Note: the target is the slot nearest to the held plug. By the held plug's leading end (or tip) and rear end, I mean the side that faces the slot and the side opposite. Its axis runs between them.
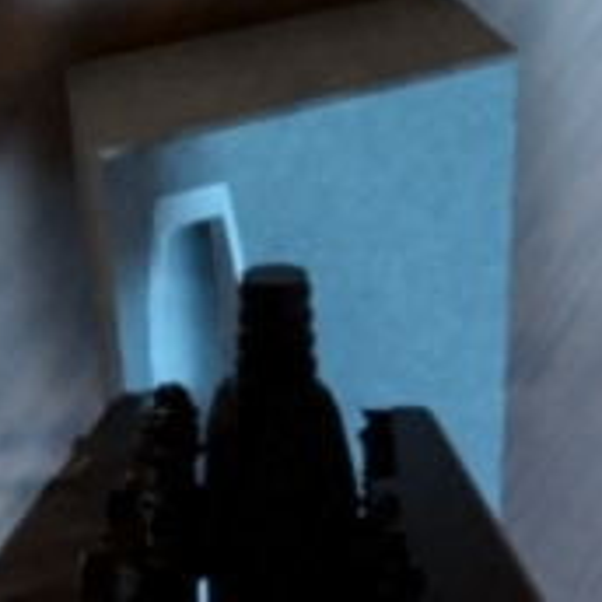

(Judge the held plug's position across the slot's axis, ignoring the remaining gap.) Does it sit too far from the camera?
No.
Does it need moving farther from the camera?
Yes.
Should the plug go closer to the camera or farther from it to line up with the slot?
Farther
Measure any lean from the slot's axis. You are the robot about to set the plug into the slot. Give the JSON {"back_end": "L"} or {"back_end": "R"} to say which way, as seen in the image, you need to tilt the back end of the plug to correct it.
{"back_end": "L"}
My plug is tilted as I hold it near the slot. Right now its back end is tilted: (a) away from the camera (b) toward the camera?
b
